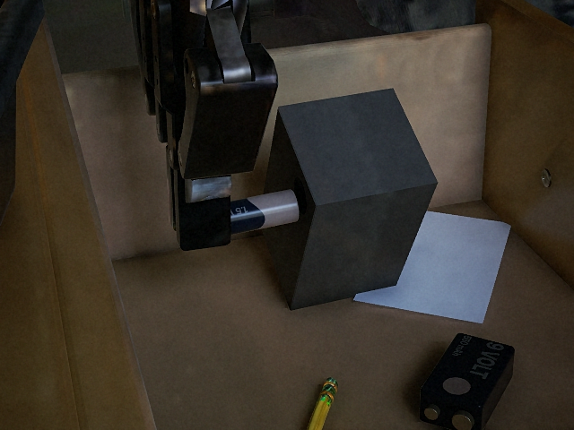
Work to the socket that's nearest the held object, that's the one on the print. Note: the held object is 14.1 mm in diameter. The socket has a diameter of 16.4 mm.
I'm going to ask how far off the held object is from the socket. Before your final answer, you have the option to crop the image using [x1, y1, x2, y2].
[220, 140, 330, 250]
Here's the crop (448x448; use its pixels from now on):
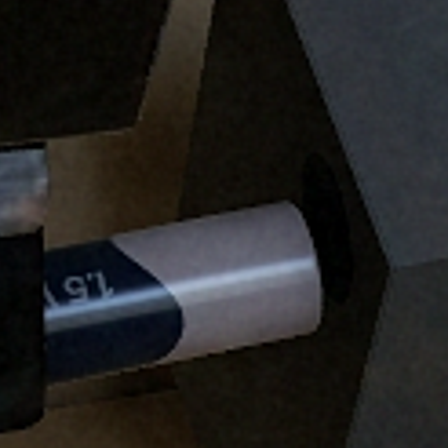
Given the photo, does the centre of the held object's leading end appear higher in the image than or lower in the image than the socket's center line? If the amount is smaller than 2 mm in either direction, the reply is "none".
lower
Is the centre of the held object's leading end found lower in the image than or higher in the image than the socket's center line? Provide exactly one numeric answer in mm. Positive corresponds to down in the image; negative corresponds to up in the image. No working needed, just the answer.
3
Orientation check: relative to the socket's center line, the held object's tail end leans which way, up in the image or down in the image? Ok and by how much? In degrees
down, 0.8°
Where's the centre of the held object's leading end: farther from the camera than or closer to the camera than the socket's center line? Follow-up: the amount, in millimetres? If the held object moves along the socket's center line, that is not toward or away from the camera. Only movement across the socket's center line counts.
closer, 1 mm
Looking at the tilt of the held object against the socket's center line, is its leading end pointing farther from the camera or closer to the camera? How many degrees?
closer, 0.8°
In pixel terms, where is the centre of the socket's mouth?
[326, 227]
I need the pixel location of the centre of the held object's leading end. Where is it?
[312, 263]
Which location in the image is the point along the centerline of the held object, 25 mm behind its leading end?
[85, 310]
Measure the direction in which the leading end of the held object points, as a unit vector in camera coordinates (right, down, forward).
[0.95, -0.20, 0.25]
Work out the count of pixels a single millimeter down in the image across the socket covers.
9.5
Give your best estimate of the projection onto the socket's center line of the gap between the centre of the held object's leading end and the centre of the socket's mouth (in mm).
2 mm
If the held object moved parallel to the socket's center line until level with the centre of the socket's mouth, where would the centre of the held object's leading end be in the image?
[335, 259]
